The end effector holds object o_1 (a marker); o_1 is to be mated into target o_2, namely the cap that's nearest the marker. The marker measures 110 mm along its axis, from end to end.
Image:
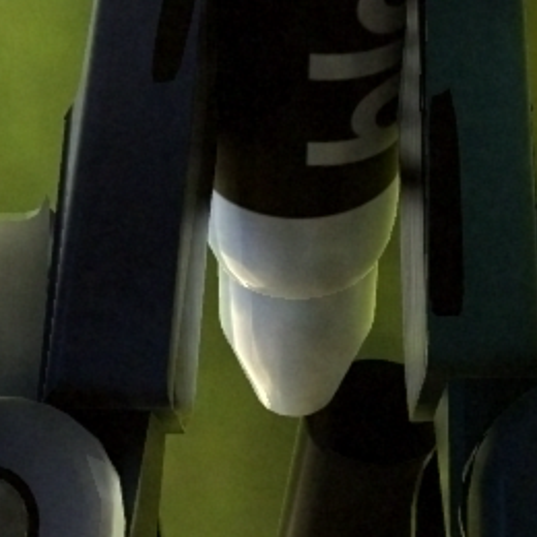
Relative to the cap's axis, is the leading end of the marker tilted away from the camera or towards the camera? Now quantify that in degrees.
Away, 8.0 degrees
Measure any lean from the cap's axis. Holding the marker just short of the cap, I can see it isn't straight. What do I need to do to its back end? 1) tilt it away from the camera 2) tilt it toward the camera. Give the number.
1
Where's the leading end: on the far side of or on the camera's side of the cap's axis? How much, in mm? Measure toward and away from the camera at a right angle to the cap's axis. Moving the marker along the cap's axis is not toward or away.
Camera's side, 2.8 mm
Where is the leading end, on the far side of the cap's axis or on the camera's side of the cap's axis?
Camera's side
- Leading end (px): [296, 382]
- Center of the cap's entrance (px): [377, 410]
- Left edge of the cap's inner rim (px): [305, 404]
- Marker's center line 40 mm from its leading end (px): [304, 36]
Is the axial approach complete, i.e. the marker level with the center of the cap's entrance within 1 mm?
No
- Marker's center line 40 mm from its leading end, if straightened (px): [330, 7]
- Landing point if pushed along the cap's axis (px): [292, 423]
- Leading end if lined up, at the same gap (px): [382, 370]
